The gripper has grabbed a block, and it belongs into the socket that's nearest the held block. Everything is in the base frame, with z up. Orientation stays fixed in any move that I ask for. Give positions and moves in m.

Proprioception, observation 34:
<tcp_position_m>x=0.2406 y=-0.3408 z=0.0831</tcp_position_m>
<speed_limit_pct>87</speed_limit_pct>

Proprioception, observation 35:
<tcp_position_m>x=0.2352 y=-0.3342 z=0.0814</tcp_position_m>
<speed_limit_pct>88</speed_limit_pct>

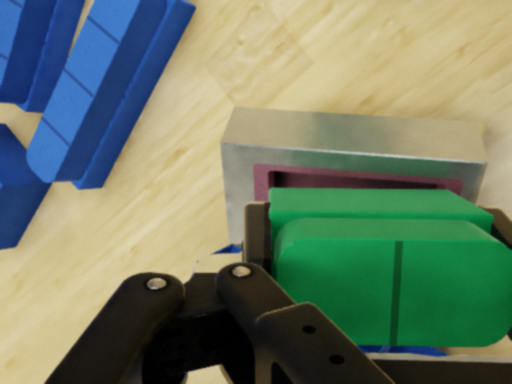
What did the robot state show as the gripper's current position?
x=0.2352 y=-0.3342 z=0.0814
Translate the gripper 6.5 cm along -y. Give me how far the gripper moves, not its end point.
x=0.0000 y=-0.0650 z=0.0000
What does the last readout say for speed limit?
88%
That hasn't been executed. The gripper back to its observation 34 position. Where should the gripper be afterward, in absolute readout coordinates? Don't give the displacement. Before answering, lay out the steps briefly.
Now at x=0.2352 y=-0.3342 z=0.0814
Move by x=0.0054 y=-0.0066 z=0.0017
x: 0.2352 + 0.0054 = 0.2406
y: -0.3342 - 0.0066 = -0.3408
z: 0.0814 + 0.0017 = 0.0831
=> x=0.2406 y=-0.3408 z=0.0831
